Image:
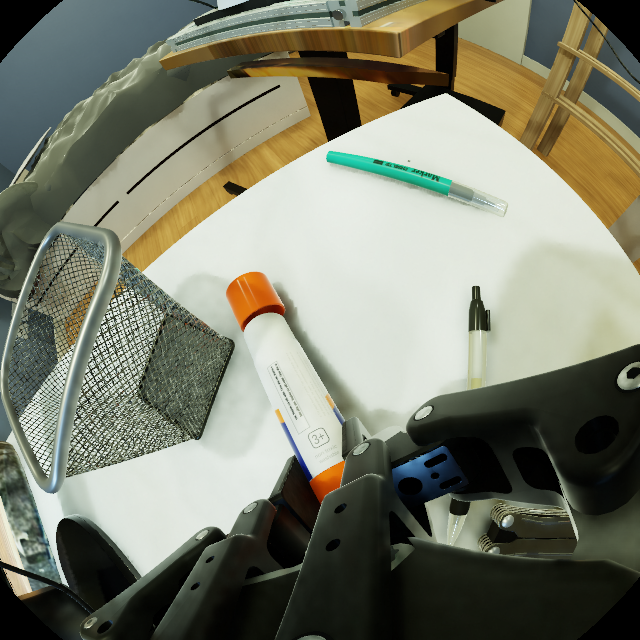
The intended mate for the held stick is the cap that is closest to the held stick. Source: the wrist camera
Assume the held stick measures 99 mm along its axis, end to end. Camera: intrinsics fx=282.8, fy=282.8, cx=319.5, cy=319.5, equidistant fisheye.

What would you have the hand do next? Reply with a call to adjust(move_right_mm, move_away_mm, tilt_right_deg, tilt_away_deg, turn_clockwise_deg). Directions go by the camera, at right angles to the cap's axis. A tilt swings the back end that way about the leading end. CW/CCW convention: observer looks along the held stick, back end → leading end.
adjust(1.9, -2.3, 2, 17, 0)

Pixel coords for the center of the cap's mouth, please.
(263, 319)

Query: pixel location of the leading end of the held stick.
(265, 330)

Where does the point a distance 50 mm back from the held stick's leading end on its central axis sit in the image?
(302, 404)

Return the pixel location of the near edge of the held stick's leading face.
(257, 315)

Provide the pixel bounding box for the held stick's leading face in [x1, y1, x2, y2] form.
[243, 312, 285, 345]

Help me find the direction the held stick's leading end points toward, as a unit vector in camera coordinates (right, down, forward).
[-0.45, -0.65, 0.61]

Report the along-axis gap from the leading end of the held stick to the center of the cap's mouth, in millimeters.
5.0 mm

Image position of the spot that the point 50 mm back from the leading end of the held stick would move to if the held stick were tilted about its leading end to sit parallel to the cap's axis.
(309, 410)

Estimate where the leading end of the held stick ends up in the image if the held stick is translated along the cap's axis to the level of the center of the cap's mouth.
(261, 322)

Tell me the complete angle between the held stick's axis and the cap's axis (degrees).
17 deg
